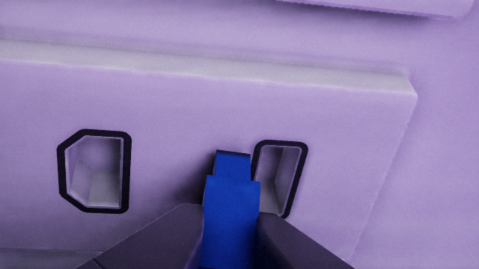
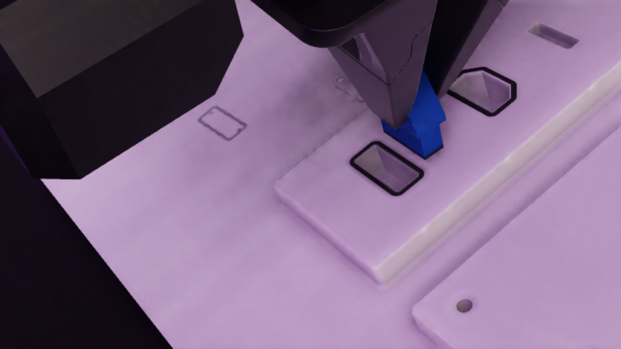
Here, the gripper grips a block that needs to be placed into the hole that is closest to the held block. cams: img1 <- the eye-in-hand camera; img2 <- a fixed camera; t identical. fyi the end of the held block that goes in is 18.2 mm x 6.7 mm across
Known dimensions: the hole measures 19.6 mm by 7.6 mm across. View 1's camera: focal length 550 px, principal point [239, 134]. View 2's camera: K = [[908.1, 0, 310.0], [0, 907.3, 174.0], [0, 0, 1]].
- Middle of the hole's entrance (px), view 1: [272, 182]
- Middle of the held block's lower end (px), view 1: [226, 186]
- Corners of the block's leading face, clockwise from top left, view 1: [216, 149], [250, 154], [236, 219], [205, 215]
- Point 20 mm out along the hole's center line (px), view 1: [287, 257]
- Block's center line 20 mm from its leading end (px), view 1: [223, 262]
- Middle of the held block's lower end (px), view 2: [413, 139]
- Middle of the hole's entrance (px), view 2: [385, 167]
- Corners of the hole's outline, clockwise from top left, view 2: [354, 160], [374, 144], [418, 174], [397, 191]
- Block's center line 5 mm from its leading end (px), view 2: [410, 125]
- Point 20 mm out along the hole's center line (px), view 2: [364, 116]
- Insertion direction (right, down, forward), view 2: [0.34, 0.67, 0.66]
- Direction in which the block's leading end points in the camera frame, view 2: [0.25, 0.72, 0.65]
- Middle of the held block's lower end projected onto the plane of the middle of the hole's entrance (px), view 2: [415, 146]
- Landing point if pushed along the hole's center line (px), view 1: [225, 176]
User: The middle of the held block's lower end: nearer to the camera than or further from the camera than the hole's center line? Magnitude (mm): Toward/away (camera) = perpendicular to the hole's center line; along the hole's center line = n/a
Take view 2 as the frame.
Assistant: Further, 3 mm
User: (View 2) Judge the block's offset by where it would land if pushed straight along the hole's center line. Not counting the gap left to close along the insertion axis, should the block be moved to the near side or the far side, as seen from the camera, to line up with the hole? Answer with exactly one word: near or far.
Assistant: near
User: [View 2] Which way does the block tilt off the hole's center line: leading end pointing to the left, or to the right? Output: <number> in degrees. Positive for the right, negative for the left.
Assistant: -6
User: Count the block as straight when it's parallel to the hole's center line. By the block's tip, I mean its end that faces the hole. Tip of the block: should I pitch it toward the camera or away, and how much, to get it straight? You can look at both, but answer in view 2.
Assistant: Away, 2°
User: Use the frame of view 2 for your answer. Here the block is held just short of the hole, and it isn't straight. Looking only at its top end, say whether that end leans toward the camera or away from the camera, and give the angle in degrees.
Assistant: Away from the camera, 2°
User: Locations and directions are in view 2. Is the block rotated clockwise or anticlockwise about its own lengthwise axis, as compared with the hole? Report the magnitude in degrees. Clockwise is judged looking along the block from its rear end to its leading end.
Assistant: 0 deg
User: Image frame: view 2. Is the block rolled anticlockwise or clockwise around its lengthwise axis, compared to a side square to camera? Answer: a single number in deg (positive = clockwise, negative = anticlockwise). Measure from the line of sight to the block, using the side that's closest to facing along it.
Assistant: -31
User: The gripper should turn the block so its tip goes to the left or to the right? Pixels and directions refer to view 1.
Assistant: So the tip goes to the left.
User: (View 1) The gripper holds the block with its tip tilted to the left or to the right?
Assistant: The tip is tilted to the right.
